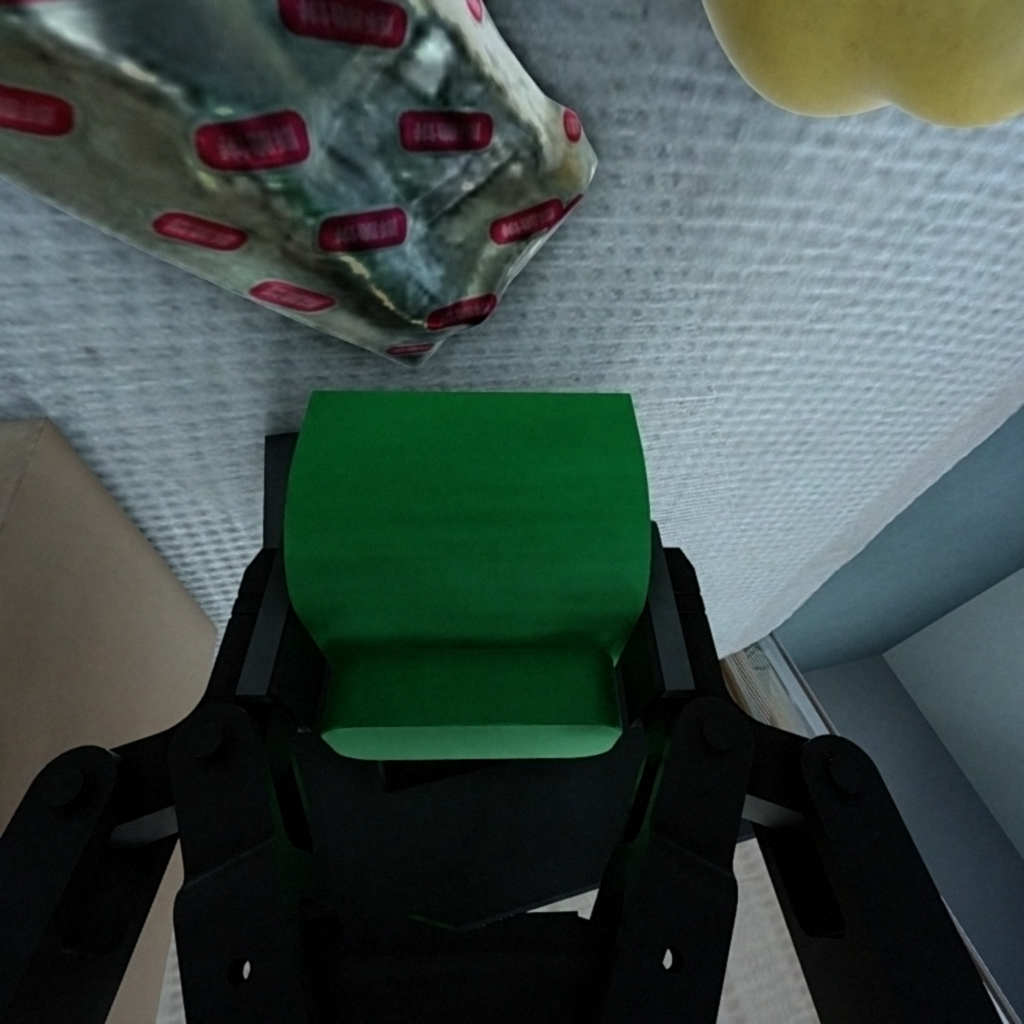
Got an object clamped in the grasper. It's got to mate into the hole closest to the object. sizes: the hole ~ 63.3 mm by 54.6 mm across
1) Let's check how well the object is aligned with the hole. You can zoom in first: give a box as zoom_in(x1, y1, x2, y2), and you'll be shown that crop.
zoom_in(160, 400, 670, 910)
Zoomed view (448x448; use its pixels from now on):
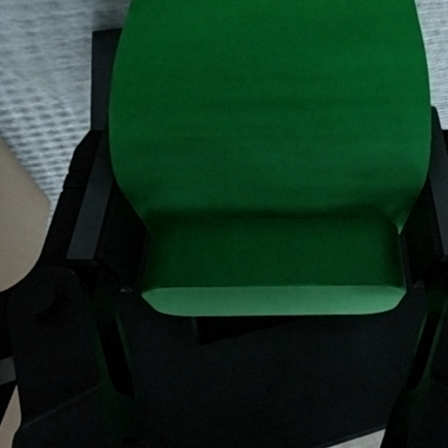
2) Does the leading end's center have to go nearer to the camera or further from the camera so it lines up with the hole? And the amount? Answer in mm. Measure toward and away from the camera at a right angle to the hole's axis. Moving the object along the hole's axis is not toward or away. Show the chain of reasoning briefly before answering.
Leading end at (279, 217), hole at (278, 234)
Gap along the axis ≈ 21.4 mm
Pushed straight in, it lands at (278, 243)
Its miss has a component of 9.2 px nearer to the camera
Scale that way ≈ 2.92 px/mm
Offset = 9.2 / 2.92 = 3.2 mm
Answer: 3.2 mm further
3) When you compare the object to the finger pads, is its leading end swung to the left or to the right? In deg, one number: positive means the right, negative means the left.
0
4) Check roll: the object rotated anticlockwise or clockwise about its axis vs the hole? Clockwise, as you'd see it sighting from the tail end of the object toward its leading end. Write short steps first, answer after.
Across its leading end, its midline runs from (172, 218) to (384, 217)
Matched to the hole, that would run from (172, 242) to (378, 194)
So it's rolled about 13° clockwise
Answer: Clockwise
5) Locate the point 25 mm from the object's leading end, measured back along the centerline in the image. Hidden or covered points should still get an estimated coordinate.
(276, 179)
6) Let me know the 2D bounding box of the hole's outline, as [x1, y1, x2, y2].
[175, 149, 394, 347]
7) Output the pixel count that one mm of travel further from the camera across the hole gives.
2.9
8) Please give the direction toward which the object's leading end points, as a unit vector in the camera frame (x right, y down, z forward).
[-0.03, 0.59, 0.81]
